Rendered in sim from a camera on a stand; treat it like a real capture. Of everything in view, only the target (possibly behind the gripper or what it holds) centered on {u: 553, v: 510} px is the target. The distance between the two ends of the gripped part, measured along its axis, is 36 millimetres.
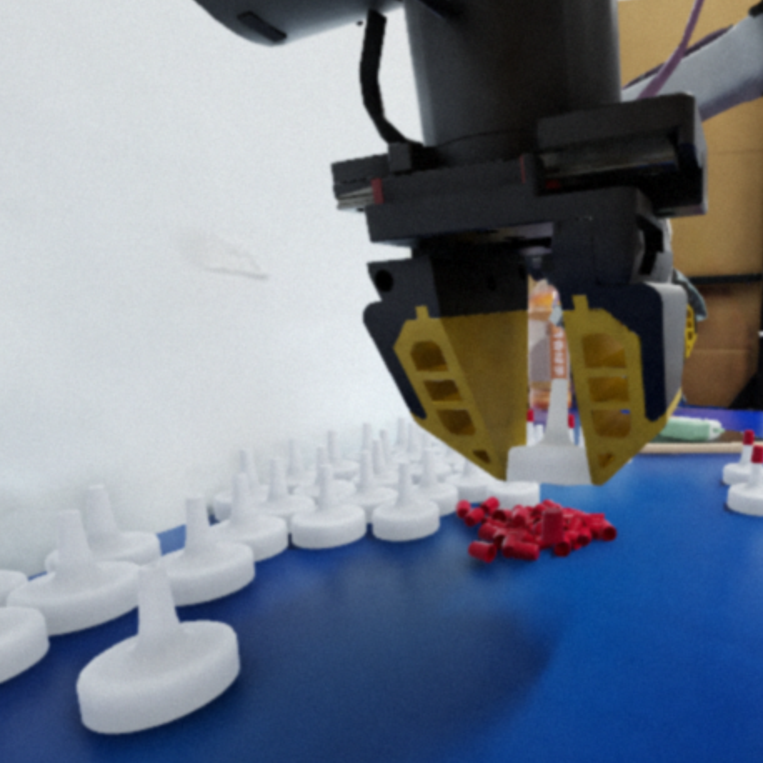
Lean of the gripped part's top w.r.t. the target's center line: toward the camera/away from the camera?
away
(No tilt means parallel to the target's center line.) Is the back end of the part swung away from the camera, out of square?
Yes
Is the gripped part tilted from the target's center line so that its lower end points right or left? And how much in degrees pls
2 degrees left
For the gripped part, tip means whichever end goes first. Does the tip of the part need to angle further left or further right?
Further right
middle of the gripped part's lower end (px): (554, 482)
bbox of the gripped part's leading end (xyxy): [506, 480, 601, 485]
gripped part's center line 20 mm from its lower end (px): (557, 424)
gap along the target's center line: 10.6 mm
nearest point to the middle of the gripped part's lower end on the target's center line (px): (553, 481)
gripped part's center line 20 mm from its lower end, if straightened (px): (555, 425)
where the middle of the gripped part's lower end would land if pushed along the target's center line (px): (553, 512)
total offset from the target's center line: 2.0 mm
